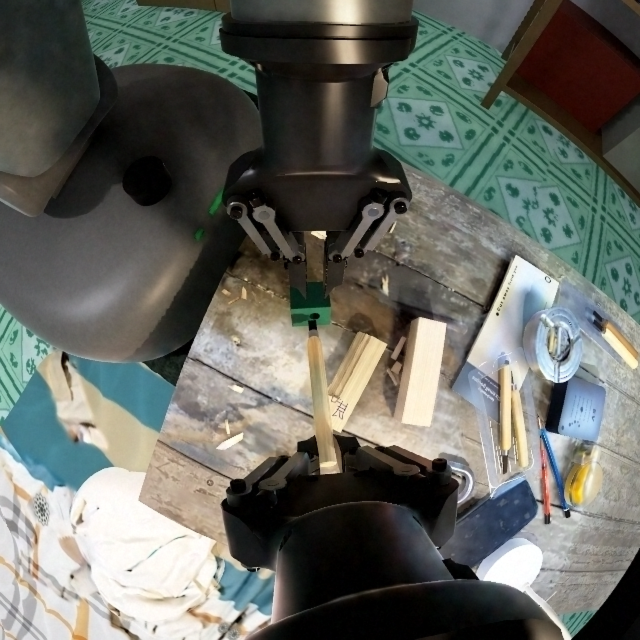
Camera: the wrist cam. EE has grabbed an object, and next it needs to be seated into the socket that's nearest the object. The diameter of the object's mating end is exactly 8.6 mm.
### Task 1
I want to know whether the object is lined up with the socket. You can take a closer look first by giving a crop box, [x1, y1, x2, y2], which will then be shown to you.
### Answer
[250, 270, 350, 370]
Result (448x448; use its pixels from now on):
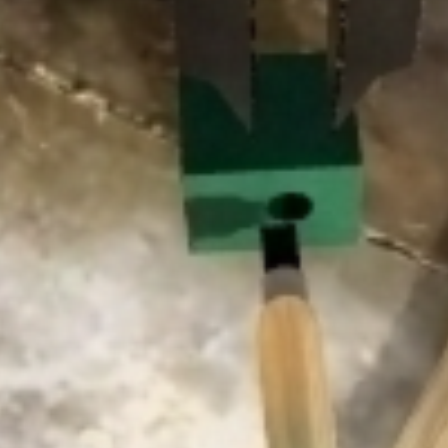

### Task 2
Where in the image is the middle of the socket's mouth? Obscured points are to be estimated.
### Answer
(289, 207)

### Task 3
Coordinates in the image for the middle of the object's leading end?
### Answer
(277, 224)

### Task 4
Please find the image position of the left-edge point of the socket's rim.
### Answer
(265, 209)

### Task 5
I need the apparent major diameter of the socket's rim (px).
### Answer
48

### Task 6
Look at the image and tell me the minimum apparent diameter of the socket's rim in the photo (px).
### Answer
29

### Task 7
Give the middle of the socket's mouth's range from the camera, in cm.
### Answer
29.0 cm

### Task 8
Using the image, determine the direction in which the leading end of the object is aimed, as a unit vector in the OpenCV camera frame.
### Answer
[-0.10, -0.77, 0.63]

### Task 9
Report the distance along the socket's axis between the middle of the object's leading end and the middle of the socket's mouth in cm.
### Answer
0.39 cm

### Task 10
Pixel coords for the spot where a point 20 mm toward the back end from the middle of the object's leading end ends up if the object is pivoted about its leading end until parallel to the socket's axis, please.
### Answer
(284, 308)

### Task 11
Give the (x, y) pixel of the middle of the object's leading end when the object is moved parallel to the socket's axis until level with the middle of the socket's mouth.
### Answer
(276, 208)

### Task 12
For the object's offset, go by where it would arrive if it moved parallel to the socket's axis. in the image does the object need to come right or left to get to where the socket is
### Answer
right

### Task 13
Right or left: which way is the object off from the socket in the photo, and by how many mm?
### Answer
Left, 2.6 mm

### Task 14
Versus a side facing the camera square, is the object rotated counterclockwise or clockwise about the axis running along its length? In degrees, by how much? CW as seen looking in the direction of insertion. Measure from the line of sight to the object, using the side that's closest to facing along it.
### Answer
Hard to tell from this view: probably between 19° clockwise and 21° counterclockwise. A closer look or another angle would help.
